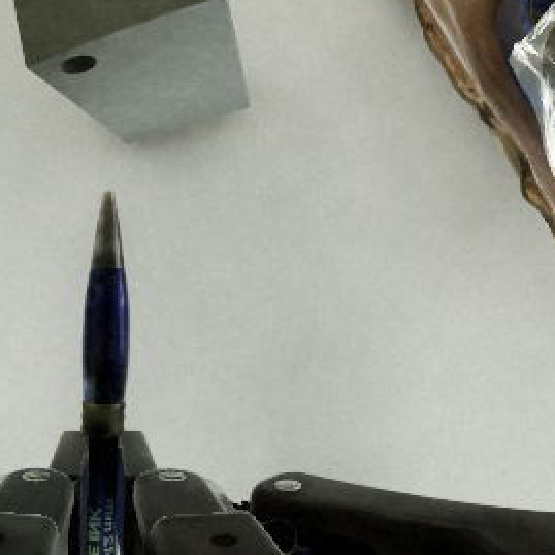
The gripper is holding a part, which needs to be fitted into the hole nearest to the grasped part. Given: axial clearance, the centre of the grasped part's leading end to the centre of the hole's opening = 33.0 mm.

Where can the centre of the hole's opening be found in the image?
[78, 64]
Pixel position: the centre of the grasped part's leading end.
[108, 191]
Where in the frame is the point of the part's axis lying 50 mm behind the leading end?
[104, 396]
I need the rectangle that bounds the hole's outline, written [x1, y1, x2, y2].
[60, 55, 96, 74]
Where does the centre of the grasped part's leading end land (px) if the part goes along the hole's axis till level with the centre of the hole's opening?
[81, 75]
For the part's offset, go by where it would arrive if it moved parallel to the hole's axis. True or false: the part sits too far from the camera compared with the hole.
True
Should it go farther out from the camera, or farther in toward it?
Farther in toward the camera, 6 mm.
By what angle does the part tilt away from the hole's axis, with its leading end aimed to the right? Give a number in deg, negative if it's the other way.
13
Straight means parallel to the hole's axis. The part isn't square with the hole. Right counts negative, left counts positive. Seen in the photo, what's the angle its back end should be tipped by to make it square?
-13°
